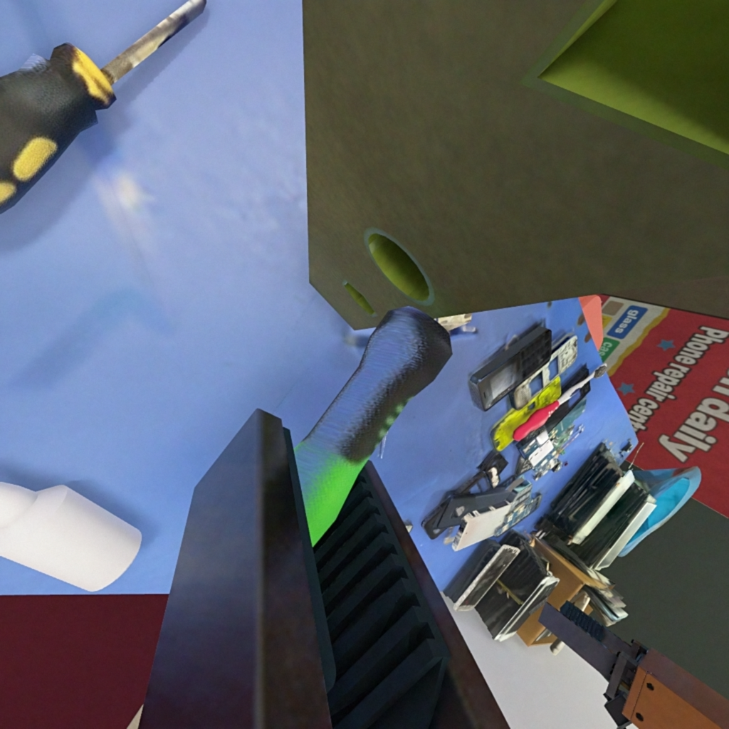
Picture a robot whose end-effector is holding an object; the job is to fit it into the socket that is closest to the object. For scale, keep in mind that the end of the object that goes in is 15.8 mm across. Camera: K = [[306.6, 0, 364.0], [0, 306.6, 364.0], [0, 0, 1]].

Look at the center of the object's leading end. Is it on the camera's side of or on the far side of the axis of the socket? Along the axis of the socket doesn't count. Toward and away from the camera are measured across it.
Camera's side
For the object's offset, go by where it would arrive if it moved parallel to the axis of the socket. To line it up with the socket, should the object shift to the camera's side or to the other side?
the other side
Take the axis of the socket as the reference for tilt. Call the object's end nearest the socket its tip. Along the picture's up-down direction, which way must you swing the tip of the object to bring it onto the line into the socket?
Downward
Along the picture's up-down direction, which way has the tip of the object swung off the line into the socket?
Upward
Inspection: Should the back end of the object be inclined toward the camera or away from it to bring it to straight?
The back end should be inclined 4° toward the camera.
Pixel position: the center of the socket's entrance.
[397, 269]
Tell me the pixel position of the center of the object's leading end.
[427, 322]
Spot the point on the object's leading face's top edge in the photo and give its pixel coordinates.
[400, 302]
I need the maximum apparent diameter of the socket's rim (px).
86
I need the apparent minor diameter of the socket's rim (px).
30
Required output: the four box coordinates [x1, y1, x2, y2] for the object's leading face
[400, 302, 455, 341]
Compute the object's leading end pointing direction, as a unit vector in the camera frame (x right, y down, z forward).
[0.58, -0.81, -0.01]
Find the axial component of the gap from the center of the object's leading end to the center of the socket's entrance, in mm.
3.8
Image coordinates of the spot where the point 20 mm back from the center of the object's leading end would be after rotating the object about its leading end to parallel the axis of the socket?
[358, 390]
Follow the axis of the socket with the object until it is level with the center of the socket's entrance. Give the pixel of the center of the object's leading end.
[439, 309]
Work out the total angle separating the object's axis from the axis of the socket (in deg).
11
